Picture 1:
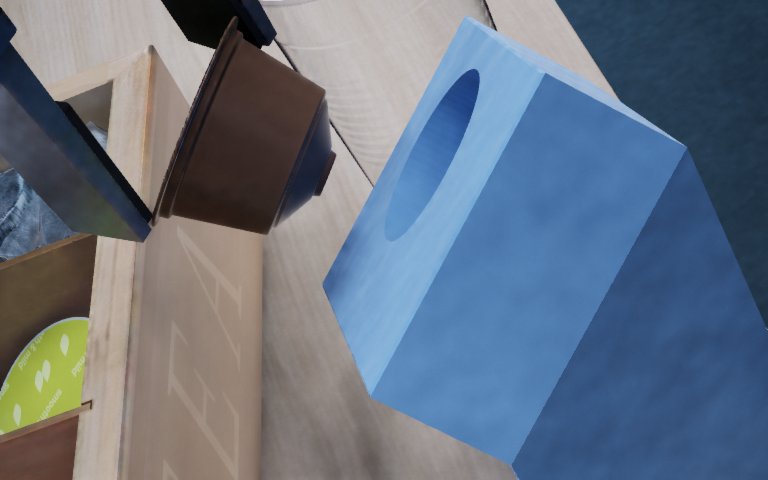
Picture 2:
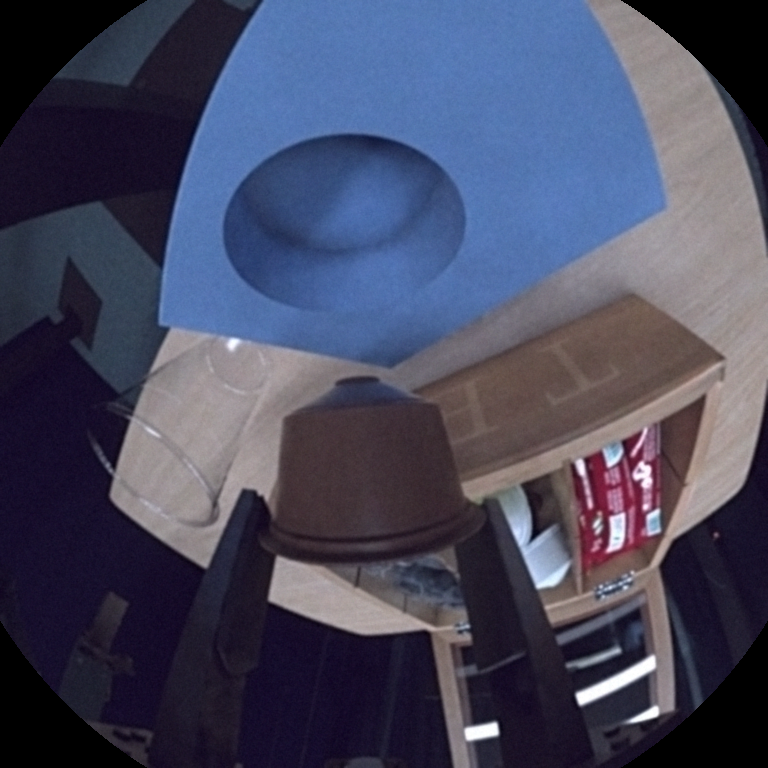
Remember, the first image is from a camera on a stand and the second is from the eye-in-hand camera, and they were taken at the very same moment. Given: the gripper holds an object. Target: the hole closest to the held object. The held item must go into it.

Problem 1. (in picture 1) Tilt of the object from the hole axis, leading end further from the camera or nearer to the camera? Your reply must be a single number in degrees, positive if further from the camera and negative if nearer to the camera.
-10

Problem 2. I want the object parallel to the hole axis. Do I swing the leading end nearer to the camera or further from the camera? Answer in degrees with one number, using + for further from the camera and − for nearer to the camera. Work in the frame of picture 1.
10

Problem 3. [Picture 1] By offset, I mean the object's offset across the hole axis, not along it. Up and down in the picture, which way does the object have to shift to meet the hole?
Up

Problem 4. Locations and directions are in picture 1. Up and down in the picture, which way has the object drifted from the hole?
Down

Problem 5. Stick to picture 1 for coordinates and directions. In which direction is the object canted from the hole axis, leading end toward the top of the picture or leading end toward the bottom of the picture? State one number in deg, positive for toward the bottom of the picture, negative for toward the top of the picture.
-5

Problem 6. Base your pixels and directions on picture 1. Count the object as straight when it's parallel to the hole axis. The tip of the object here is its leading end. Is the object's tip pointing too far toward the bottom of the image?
No

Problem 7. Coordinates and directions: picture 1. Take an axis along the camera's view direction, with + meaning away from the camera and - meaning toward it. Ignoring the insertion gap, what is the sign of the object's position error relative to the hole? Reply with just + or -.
+

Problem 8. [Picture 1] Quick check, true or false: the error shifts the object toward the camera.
False
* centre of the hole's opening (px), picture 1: [431, 155]
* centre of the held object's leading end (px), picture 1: [328, 175]
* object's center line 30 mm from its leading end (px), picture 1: [213, 129]
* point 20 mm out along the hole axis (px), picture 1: [355, 116]
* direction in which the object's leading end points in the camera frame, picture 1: [0.93, 0.37, 0.04]
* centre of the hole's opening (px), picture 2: [345, 245]
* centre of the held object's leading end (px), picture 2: [357, 380]
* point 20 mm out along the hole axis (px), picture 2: [353, 338]
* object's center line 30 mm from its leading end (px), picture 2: [369, 502]
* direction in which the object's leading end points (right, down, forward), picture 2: [-0.10, -0.98, 0.16]
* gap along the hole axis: 15 mm
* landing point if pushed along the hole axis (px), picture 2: [352, 329]
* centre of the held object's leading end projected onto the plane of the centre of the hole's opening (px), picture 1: [381, 202]

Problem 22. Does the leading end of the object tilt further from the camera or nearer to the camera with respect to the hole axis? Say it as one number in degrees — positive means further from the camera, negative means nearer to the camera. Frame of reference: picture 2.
-11

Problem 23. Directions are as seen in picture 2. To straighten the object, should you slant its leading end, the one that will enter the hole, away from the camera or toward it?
away
